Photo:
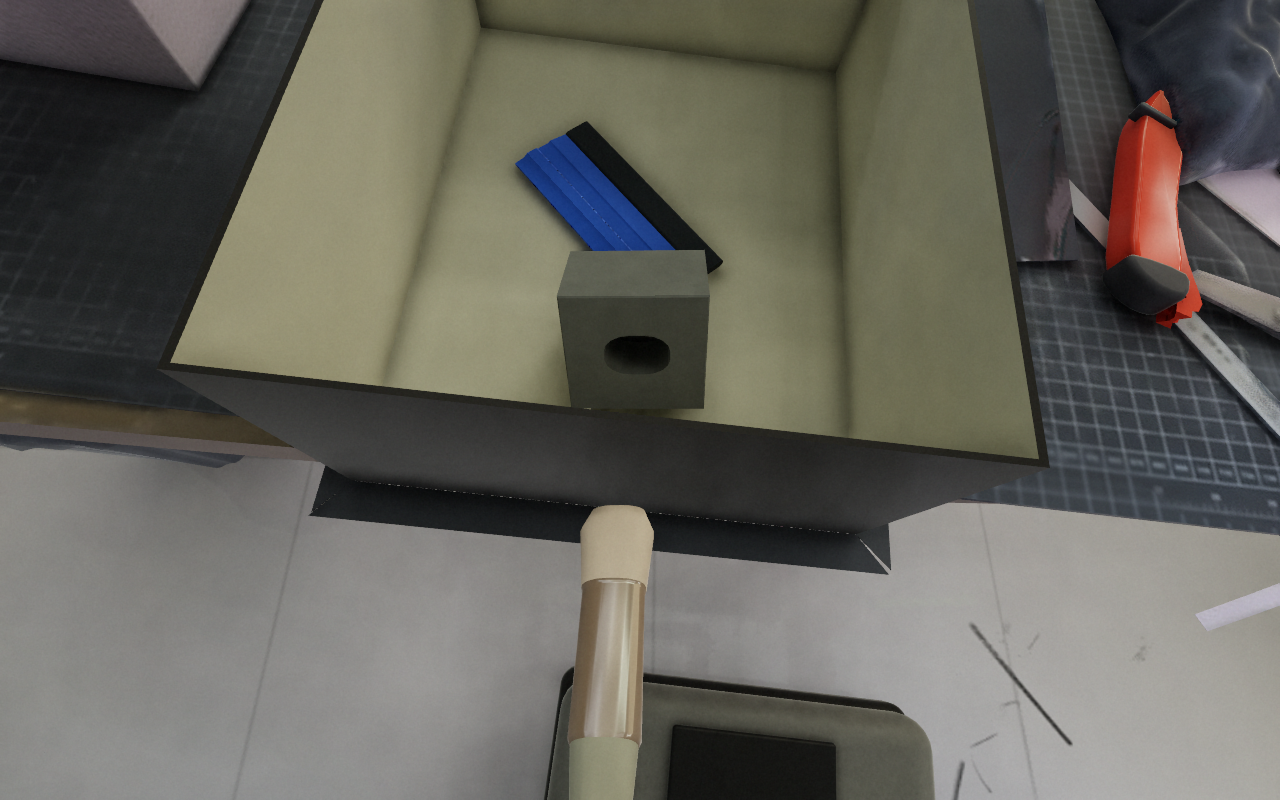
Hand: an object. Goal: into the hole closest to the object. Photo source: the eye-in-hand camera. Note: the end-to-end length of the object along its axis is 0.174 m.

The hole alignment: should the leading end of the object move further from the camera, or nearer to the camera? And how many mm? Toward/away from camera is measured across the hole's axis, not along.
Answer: Further, 6.4 mm

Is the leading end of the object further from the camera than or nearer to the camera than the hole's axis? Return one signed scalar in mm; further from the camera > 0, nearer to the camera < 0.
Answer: -6.4

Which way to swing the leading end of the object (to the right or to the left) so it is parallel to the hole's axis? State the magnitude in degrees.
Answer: Right, 1 deg

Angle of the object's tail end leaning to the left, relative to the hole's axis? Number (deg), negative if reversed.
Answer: -1

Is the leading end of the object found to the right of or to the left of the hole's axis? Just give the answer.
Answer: Left

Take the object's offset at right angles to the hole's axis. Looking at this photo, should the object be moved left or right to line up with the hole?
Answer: It should be moved right.
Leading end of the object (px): (618, 513)
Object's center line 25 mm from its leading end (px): (612, 612)
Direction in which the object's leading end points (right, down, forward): [0.02, -0.62, 0.79]
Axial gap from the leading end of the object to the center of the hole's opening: 72.6 mm
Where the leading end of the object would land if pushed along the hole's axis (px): (633, 338)
